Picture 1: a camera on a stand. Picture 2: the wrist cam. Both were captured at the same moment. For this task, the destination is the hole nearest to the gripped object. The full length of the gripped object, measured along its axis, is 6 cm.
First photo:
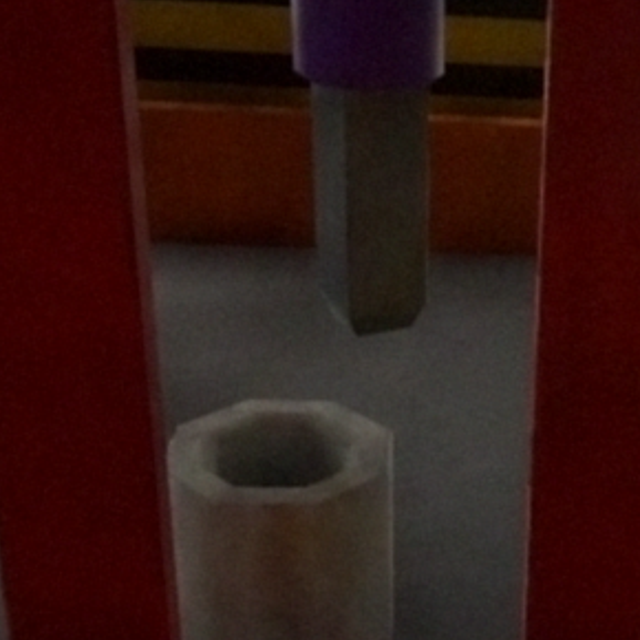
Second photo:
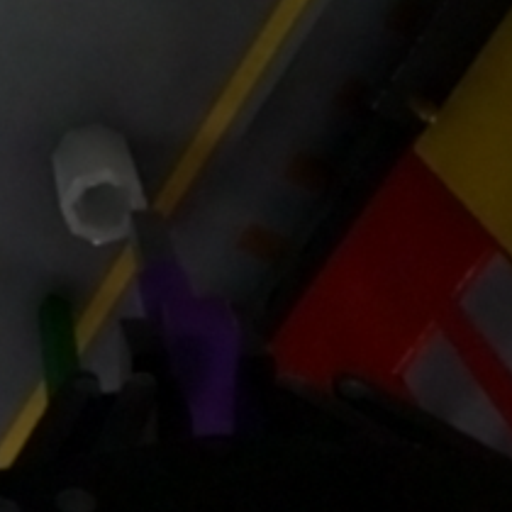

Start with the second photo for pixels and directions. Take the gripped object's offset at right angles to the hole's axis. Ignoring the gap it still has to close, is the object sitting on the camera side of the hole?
Yes
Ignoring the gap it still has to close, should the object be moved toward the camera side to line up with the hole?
No
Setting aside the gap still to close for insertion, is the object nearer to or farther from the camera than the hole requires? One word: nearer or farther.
nearer
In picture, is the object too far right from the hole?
Yes
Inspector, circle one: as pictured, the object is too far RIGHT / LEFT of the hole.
Right
